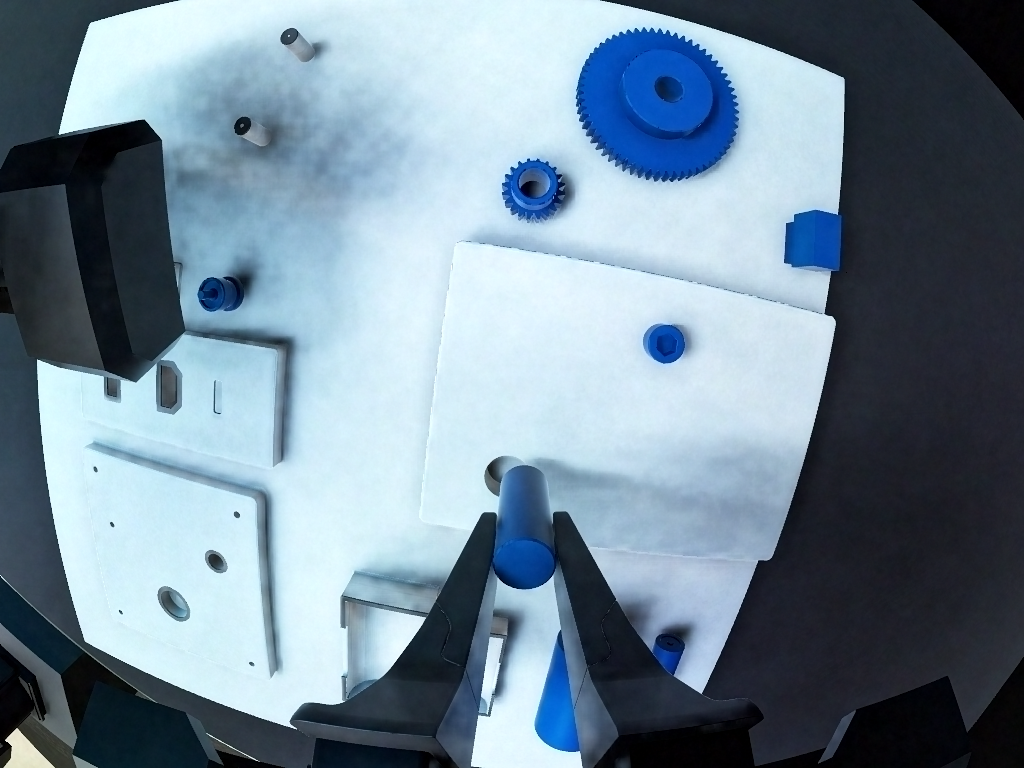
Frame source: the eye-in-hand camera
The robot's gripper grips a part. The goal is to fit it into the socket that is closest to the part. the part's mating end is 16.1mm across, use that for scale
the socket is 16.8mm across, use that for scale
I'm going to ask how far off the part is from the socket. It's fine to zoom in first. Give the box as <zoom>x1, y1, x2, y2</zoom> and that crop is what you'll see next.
<zoom>430, 430, 620, 620</zoom>
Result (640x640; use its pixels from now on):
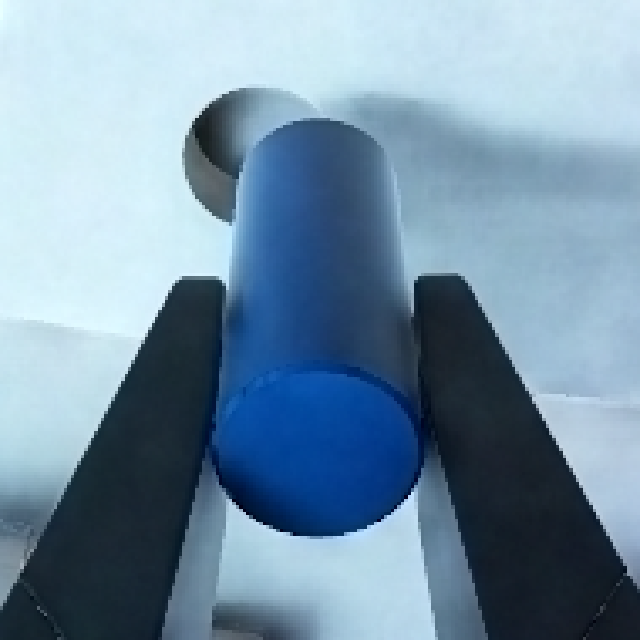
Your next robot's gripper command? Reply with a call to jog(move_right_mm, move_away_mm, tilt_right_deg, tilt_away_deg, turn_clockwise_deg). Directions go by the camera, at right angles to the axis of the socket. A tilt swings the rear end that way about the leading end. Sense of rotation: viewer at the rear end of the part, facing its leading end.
jog(-6.0, 2.1, 0, -2, 0)
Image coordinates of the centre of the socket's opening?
(261,159)
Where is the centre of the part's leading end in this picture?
(317,189)
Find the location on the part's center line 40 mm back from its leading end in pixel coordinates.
(320,392)
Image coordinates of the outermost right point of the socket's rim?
(338,160)
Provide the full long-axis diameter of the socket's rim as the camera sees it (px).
154 px
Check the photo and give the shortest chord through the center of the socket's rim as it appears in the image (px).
141 px
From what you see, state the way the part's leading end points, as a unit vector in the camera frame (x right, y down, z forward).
[0.02, -0.22, 0.98]
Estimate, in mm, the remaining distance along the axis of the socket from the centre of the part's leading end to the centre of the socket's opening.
14 mm
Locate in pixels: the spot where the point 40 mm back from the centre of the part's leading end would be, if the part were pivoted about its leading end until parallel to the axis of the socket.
(322,377)
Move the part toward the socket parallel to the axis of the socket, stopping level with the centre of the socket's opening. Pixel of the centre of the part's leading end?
(316,142)
